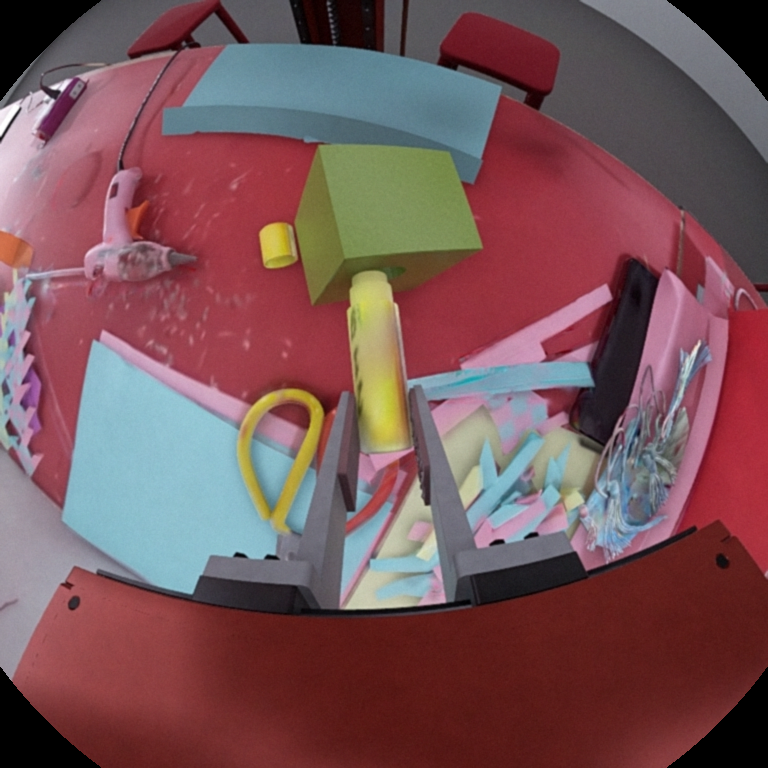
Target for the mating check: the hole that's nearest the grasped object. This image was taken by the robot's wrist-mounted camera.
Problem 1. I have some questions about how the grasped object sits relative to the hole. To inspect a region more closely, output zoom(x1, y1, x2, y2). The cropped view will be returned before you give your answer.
zoom(230, 200, 480, 450)
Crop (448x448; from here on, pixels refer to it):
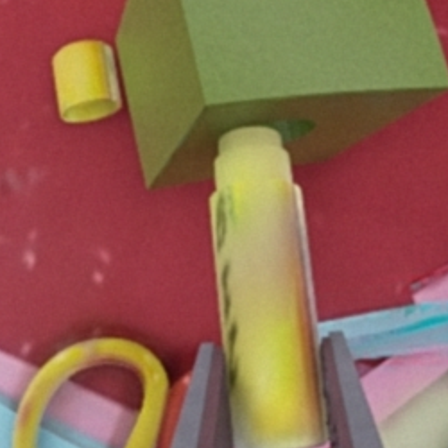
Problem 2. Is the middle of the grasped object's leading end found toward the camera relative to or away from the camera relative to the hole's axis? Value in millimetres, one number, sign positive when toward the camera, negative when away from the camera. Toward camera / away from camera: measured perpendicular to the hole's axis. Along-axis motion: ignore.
9
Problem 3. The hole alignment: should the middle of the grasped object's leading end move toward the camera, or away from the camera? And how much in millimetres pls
away, 9 mm
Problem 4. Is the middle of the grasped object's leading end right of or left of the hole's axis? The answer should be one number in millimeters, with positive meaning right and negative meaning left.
-6
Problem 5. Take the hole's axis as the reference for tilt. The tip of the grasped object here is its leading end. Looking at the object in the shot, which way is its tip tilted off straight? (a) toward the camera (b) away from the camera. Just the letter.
b
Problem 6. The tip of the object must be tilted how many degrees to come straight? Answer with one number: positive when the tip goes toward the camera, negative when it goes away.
+12.1°
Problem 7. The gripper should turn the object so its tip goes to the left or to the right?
So the tip goes to the left.
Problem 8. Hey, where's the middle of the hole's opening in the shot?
(268, 136)
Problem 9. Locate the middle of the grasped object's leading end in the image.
(249, 141)
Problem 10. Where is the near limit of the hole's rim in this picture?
(266, 123)
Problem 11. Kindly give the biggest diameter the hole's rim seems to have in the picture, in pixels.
98 px
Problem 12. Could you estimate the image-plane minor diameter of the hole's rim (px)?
23 px
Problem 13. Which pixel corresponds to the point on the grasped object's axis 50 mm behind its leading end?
(268, 321)
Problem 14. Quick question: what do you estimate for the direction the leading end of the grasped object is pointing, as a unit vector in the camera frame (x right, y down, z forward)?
[-0.11, -0.99, 0.13]
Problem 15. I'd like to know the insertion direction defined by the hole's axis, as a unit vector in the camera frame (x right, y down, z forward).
[-0.24, -0.97, -0.08]
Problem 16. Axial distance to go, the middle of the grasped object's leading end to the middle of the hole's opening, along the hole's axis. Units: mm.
2 mm
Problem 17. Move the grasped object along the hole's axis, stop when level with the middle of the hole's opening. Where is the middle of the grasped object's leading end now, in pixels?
(247, 133)
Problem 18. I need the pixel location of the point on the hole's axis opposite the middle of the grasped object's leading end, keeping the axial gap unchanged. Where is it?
(270, 143)
